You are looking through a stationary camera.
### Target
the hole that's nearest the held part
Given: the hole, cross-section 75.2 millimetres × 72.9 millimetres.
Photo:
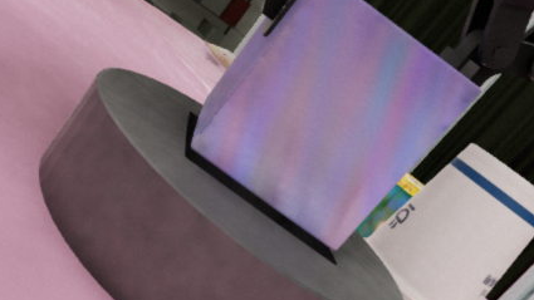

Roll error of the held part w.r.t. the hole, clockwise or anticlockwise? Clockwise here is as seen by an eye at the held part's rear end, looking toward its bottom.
Clockwise
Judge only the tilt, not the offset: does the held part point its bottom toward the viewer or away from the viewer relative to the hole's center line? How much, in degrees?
Away, 5.4°
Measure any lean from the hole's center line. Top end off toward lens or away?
toward
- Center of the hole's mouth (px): [254, 179]
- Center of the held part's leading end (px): [262, 166]
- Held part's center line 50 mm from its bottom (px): [338, 72]
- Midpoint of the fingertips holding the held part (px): [338, 78]
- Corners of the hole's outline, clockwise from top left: [190, 110], [308, 196], [337, 266], [180, 154]
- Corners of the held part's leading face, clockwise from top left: [205, 98], [320, 181], [335, 253], [183, 146]
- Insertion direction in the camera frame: [-0.59, 0.77, 0.23]
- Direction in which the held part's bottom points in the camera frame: [-0.57, 0.76, 0.33]
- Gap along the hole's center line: 6.4 mm
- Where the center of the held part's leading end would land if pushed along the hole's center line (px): [253, 177]
